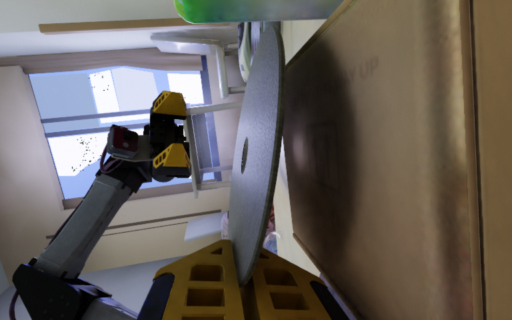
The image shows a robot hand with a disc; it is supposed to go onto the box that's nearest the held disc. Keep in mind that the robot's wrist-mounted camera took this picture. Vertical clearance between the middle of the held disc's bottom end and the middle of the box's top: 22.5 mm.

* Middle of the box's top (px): x=321, y=170
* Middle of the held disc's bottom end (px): x=250, y=156
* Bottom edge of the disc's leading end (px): x=236, y=275
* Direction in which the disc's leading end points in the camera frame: [0.98, 0.13, 0.18]
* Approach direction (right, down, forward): [0.98, -0.13, 0.14]
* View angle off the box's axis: 68 degrees
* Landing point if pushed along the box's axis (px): x=300, y=149
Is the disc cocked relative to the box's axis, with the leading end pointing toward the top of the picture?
No
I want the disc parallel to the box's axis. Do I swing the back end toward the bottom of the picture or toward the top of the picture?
Down
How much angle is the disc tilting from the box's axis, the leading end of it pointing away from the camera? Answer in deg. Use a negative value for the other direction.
3
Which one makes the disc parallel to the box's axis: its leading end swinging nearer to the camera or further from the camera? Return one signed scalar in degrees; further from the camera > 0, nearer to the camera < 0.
-3
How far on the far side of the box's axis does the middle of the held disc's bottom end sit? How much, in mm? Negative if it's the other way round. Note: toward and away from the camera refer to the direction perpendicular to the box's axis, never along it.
20
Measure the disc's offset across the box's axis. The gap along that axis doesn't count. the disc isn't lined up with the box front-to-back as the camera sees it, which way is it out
back, away from the camera
